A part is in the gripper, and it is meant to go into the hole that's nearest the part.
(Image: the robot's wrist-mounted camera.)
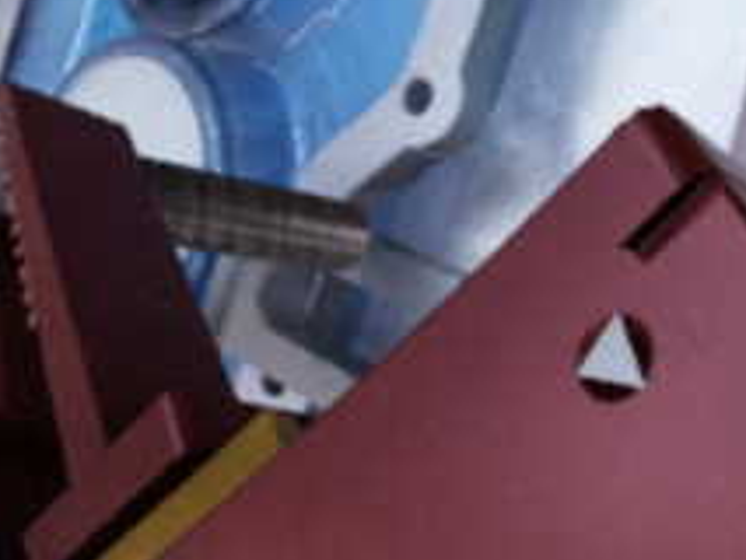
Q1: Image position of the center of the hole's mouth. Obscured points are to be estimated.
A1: (334, 320)
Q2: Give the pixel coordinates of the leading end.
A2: (341, 236)
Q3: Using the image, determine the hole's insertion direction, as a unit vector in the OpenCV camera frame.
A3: [0.74, 0.17, 0.65]
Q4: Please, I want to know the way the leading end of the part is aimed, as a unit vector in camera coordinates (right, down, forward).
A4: [0.74, 0.16, 0.66]
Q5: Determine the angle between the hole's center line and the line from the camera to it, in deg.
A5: 38.5°
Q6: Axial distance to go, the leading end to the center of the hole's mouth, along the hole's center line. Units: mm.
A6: 12.6 mm
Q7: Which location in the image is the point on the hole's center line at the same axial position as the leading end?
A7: (298, 317)
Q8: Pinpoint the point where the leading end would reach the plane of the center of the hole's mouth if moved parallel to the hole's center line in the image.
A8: (376, 242)
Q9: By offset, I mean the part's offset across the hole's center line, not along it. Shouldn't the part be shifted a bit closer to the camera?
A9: No
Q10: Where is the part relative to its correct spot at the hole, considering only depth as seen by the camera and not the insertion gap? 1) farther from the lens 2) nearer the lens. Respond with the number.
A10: 2
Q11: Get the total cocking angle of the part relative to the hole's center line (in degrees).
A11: 0.9°
